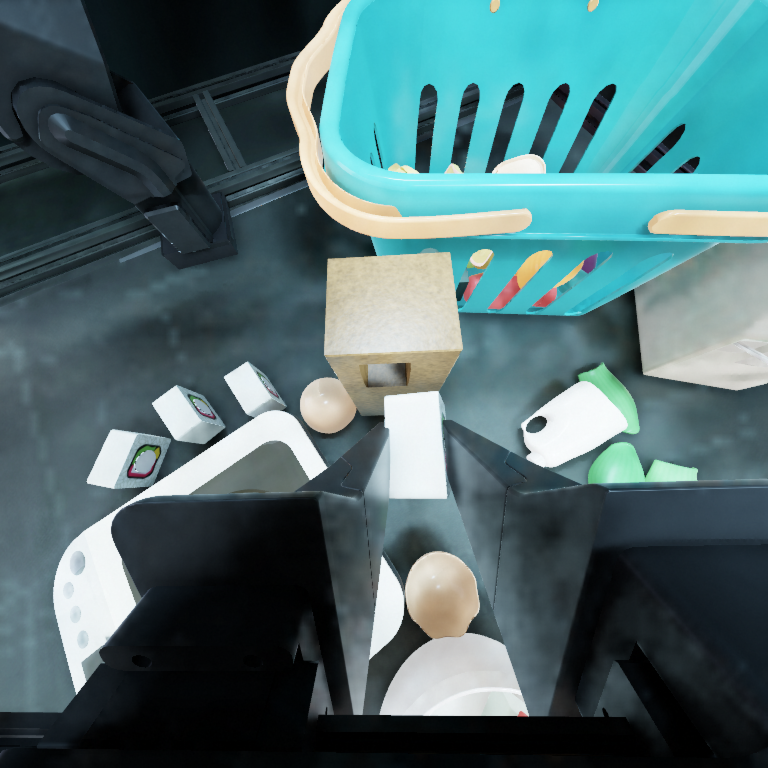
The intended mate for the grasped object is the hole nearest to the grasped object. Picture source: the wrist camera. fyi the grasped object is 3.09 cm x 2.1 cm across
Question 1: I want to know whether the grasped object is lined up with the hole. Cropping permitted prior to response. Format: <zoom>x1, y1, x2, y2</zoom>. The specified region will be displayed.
<zoom>250, 250, 530, 530</zoom>
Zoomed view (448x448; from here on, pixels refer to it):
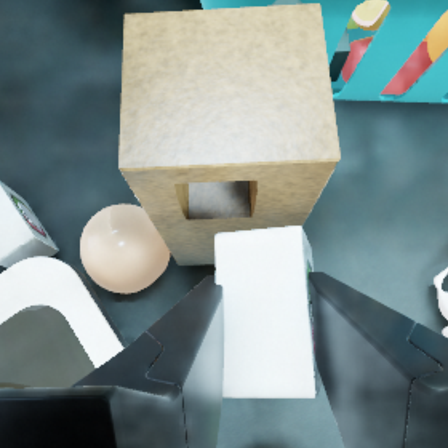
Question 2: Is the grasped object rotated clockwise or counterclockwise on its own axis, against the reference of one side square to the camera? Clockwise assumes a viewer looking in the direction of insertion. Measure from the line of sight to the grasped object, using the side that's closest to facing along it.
counterclockwise
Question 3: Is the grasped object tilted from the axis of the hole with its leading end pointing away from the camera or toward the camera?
toward
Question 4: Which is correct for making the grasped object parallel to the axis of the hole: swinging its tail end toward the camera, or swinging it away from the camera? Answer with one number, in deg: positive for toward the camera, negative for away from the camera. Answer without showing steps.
2.7
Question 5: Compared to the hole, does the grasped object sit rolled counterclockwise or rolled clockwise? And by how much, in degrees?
counterclockwise, 14.3°
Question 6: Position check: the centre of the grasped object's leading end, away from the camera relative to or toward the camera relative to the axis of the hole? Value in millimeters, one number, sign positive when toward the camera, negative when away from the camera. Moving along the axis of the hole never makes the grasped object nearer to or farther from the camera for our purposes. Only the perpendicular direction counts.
10.3
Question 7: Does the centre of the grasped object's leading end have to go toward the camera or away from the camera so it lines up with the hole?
away
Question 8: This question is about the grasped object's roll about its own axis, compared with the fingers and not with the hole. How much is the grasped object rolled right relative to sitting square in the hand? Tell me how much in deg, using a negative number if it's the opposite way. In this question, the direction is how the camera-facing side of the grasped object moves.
-13.5
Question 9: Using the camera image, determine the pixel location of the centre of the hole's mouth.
(217, 202)
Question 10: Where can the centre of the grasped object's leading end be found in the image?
(267, 240)
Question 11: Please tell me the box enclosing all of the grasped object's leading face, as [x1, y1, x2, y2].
[213, 223, 311, 252]
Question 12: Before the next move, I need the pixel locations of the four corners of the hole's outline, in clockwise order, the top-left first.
(172, 183), (259, 179), (253, 217), (185, 220)
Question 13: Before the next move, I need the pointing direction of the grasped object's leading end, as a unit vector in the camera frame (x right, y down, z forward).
[-0.03, -0.97, 0.26]
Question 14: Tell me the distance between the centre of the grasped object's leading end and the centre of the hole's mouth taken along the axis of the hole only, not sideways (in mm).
14.8 mm
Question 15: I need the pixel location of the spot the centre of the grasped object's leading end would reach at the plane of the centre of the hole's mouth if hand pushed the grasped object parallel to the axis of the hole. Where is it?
(263, 187)
